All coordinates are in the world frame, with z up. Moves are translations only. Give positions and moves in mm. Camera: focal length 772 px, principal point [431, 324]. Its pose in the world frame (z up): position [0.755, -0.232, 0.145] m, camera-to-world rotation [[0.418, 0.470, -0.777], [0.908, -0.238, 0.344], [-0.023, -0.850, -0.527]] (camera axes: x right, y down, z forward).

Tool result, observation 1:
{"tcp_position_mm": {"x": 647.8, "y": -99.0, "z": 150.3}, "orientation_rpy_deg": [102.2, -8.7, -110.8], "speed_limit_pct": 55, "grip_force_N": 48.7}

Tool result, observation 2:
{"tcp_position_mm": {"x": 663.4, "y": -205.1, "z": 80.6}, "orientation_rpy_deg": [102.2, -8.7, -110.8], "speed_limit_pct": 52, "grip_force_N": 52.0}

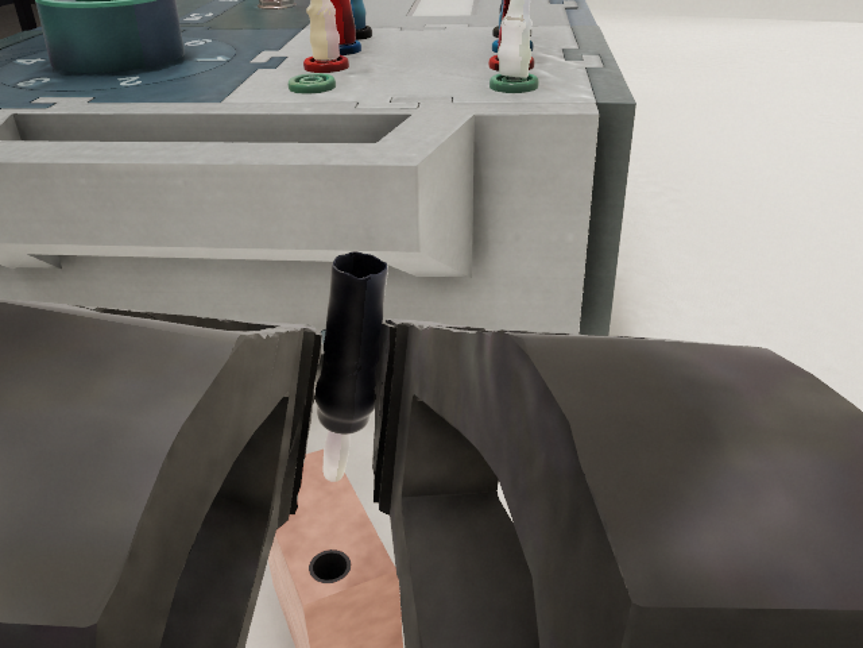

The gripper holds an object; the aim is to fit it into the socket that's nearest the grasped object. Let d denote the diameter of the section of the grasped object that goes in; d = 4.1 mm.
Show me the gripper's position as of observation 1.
{"x": 647.8, "y": -99.0, "z": 150.3}
